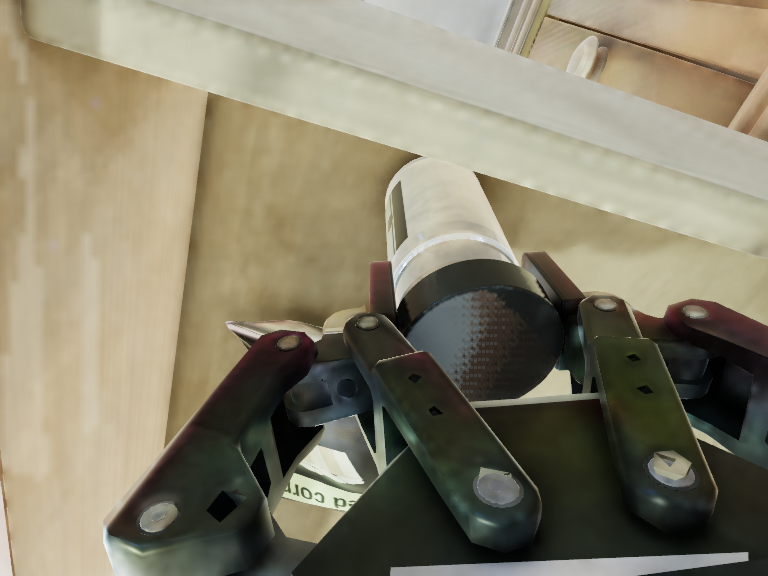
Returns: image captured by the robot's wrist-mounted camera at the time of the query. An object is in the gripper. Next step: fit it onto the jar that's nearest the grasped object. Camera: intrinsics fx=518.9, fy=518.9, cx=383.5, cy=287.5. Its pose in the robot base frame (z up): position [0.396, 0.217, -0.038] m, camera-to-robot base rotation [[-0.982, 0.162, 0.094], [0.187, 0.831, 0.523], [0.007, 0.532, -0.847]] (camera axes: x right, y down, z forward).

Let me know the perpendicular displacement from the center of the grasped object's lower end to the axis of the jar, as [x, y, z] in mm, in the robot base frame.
[1.4, 2.5, 0.0]

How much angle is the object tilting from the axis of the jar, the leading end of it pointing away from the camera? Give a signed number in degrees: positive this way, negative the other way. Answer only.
-4

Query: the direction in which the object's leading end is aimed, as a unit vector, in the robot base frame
[0.07, -0.07, -1.00]

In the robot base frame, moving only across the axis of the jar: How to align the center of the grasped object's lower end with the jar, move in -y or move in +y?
+y

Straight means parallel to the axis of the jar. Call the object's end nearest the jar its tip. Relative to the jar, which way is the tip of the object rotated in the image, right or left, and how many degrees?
Left, 4 degrees

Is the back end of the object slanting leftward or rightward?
It slants rightward.

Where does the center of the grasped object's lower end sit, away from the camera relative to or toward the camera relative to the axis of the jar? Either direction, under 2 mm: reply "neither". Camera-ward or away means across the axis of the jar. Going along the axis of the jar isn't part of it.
toward

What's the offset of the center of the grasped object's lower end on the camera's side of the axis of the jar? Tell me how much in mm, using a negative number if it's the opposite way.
2

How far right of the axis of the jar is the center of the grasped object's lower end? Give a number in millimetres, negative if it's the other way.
2

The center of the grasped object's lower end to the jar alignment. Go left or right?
left
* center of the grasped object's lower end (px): [470, 325]
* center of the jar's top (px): [462, 317]
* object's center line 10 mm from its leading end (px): [478, 349]
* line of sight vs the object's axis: 42 deg
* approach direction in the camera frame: [-0.01, -0.53, 0.85]
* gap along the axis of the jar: 8 mm
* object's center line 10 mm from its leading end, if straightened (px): [476, 347]
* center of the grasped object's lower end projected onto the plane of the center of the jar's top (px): [466, 309]
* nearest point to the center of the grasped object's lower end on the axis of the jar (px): [466, 333]
